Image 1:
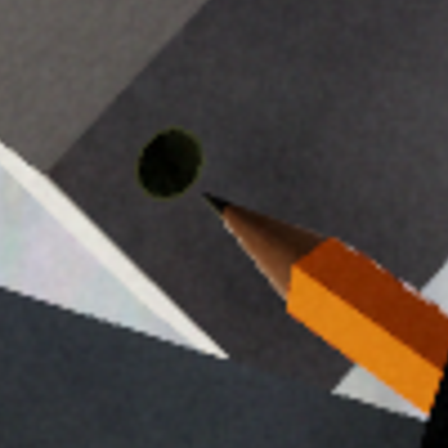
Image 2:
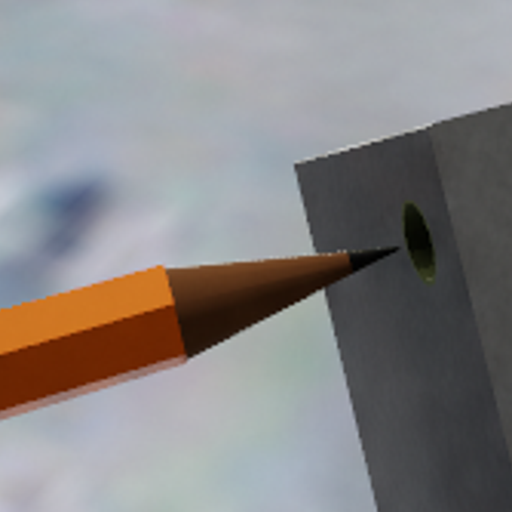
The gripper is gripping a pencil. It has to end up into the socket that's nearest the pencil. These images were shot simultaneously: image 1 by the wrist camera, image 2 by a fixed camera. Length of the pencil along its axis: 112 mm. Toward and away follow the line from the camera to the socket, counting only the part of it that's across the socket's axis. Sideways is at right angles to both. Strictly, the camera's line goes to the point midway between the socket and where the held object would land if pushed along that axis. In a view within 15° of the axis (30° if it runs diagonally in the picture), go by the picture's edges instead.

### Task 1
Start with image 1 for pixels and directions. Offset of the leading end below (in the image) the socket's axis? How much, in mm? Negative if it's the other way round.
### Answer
0.5
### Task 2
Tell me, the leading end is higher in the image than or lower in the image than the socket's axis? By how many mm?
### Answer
Lower, 0.5 mm
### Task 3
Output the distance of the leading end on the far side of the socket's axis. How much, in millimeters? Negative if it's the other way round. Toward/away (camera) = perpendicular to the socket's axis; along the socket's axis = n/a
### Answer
4.6
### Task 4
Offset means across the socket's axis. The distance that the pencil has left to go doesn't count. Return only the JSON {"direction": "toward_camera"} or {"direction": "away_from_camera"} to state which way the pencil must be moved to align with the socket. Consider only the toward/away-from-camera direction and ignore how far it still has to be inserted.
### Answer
{"direction": "toward_camera"}
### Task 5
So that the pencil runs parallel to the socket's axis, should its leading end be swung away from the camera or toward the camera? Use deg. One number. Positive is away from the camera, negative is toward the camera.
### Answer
7
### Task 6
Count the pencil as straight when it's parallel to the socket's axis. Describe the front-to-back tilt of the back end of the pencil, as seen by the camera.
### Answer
Leaning away from the camera
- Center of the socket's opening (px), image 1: (170, 164)
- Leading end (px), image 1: (203, 194)
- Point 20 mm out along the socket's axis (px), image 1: (295, 247)
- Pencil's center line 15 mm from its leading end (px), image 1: (308, 270)
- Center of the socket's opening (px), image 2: (418, 242)
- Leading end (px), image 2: (399, 247)
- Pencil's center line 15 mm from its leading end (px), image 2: (202, 306)
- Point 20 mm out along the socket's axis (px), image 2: (146, 324)
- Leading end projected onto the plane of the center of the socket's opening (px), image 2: (401, 247)
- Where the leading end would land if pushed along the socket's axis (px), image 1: (203, 194)
